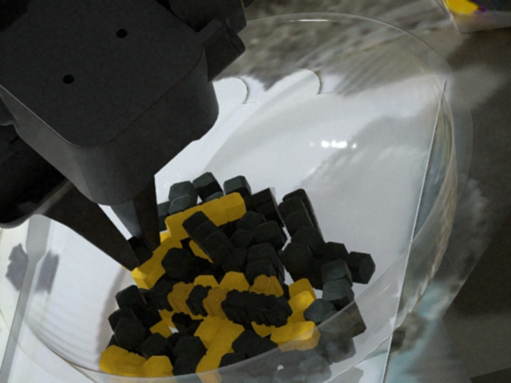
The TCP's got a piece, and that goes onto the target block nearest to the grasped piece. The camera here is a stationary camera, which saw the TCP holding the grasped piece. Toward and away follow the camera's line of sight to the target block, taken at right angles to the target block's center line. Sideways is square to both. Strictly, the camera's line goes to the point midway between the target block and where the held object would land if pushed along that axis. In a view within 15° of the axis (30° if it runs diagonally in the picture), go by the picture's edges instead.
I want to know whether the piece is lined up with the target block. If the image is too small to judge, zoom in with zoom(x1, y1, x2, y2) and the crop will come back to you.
zoom(90, 190, 210, 310)
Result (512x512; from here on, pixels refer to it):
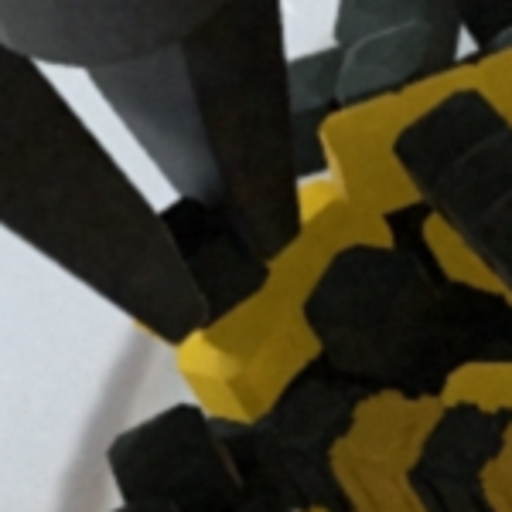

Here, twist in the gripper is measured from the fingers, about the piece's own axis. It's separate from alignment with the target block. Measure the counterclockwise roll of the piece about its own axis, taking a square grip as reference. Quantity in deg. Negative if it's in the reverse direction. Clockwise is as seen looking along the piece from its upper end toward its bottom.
-13
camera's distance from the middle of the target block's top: 60.2 cm
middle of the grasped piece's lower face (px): (217, 287)

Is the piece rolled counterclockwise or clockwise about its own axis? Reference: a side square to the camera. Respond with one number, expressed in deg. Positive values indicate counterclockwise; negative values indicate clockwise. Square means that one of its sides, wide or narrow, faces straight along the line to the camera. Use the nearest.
2
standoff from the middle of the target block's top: 3.3 mm
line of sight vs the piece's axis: 58 deg

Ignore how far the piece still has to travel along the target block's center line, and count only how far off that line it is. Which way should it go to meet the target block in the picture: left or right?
Right
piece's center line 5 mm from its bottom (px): (186, 244)

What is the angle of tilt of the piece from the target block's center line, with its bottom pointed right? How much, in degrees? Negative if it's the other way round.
2
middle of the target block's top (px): (266, 271)

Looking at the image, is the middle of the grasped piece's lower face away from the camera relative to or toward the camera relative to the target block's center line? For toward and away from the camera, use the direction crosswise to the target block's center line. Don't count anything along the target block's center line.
toward

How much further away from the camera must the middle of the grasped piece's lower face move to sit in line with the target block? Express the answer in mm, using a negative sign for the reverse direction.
2.4

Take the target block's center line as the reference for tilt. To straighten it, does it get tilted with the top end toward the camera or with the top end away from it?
Top toward

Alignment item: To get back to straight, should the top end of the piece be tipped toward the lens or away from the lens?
The top end should be tipped 8° toward the lens.
